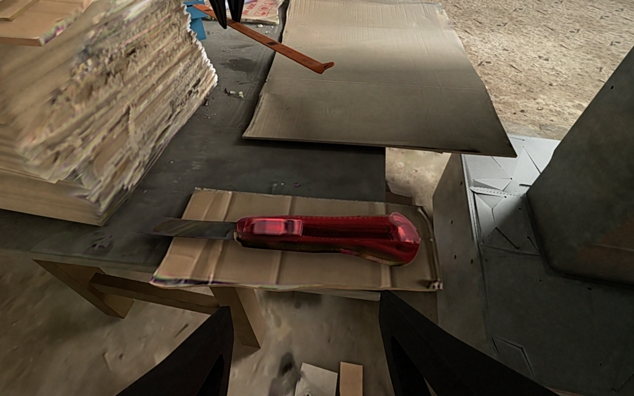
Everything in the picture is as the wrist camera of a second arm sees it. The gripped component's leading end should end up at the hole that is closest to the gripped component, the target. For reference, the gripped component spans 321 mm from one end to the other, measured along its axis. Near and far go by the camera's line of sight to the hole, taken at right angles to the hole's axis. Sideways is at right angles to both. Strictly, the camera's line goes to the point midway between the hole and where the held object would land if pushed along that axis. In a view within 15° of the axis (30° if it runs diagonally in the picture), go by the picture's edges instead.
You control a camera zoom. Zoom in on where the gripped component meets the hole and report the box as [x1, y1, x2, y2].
[140, 0, 240, 100]
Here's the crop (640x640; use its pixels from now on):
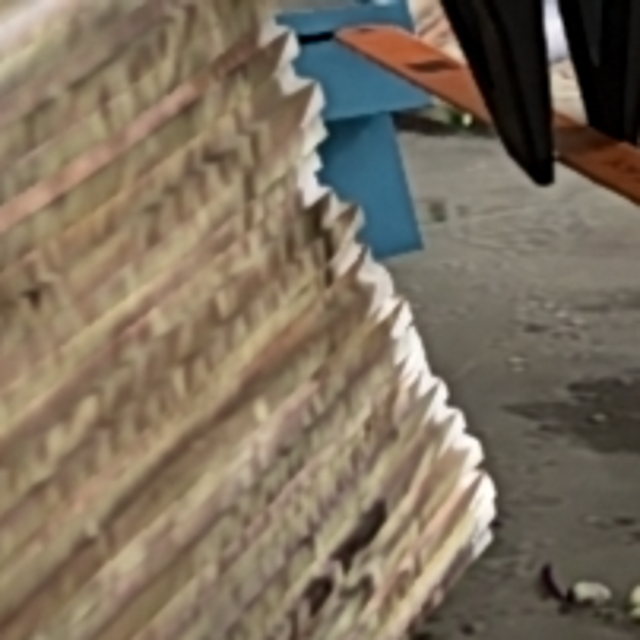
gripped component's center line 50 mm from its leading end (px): [435, 67]
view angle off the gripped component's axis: 17°
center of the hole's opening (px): [324, 36]
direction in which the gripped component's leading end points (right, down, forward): [-0.55, -0.55, 0.63]

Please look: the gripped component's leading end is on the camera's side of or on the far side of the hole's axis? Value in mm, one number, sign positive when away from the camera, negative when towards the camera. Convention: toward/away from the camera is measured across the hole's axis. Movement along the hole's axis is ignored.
2.4

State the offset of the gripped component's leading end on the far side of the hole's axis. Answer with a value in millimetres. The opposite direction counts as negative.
2.4

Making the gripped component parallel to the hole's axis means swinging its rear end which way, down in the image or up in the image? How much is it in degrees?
up, 9°

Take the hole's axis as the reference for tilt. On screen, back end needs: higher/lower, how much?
Higher, 9°
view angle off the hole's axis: 16°
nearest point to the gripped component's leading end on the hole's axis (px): [348, 33]
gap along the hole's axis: 18.3 mm
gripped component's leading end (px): [358, 29]
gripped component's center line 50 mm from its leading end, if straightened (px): [434, 19]
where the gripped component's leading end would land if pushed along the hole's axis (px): [334, 32]
